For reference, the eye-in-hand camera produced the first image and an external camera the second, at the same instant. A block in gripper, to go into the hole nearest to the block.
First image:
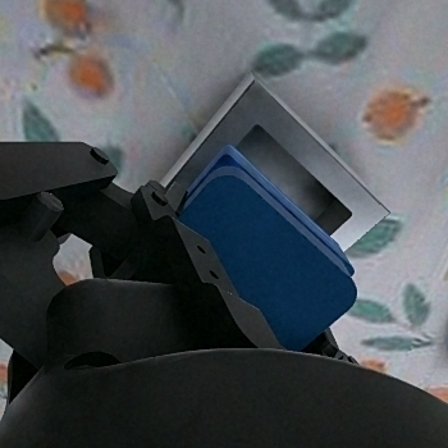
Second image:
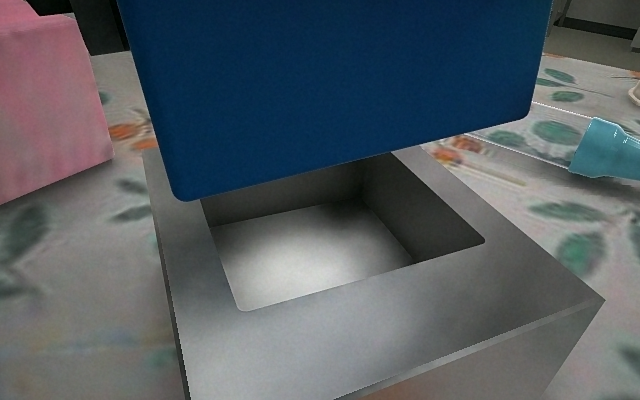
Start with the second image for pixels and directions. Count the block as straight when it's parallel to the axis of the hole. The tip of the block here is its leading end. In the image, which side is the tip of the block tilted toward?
Right

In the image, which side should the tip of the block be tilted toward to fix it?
Left

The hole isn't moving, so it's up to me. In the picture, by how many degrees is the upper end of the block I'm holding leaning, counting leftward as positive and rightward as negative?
6°

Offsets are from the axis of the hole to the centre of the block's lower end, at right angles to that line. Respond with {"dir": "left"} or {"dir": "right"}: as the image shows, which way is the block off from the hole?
{"dir": "left"}

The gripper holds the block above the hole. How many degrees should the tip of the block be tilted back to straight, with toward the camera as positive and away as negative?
-2°

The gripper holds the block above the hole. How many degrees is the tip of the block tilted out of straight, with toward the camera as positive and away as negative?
+2°

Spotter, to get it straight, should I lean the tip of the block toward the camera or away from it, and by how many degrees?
Away from the camera, 2°

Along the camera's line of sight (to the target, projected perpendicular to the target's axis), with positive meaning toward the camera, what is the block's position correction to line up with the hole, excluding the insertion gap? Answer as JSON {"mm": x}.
{"mm": -11.3}

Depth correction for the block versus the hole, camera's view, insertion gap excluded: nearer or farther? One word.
farther

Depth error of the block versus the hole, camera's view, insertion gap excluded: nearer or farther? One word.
nearer
